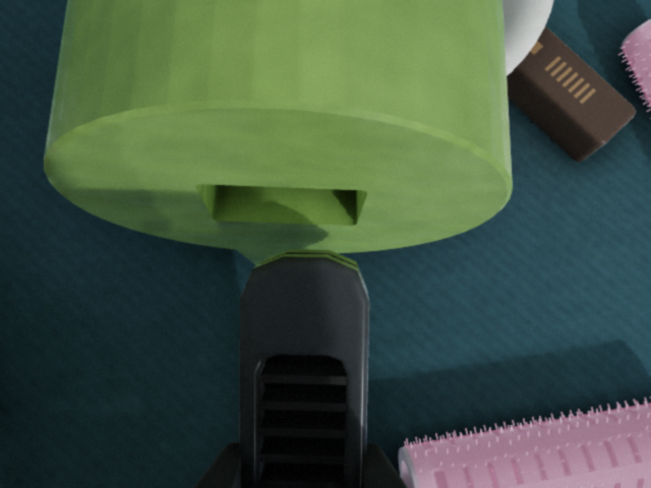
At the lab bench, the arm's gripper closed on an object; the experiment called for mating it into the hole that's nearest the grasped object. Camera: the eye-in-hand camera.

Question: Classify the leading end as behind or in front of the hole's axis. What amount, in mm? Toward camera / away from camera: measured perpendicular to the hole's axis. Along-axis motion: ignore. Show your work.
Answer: Leading end at (307, 253), hole at (283, 207)
Gap along the axis ≈ 7.0 mm
Pushed straight in, it lands at (308, 213)
Its miss has a component of 5.6 px away from the viewer
Scale that way ≈ 1.68 px/mm
Offset = 5.6 / 1.68 = 3.3 mm
So: 3.3 mm behind

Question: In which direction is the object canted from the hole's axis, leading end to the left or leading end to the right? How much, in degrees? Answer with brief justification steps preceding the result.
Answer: Leading end at (307, 253)
30 mm back along its center line: (305, 422)
If it were straight, that would be at (301, 436)
The difference has a component of 5.1 px to the right
At about 5.97 px/mm, that's 5.1 / 5.97 = 0.9 mm
Its back end leans asin(0.9 / 30) = 2° that way, so its leading end points to the left
So: 2 degrees left

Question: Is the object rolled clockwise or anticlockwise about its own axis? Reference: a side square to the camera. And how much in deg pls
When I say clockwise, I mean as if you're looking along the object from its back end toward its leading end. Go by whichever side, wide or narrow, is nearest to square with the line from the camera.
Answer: 4 degrees anticlockwise

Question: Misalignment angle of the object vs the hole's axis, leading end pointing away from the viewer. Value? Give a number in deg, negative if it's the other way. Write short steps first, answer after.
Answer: If it were straight, the object would be seen about 77° from end-on
It's seen about 96° from end-on
Its back end leans 96 - 77 = 19° away from the viewer, so its leading end points toward the viewer
So: -19

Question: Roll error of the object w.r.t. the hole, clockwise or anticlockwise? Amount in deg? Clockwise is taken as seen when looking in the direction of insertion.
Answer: 4 degrees anticlockwise

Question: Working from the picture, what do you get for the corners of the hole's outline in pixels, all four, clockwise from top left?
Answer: (193, 183), (368, 190), (356, 225), (213, 220)

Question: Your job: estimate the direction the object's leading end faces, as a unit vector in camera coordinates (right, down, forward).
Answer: [0.02, -1.00, -0.08]

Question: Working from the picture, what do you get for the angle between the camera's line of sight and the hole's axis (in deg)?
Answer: 73
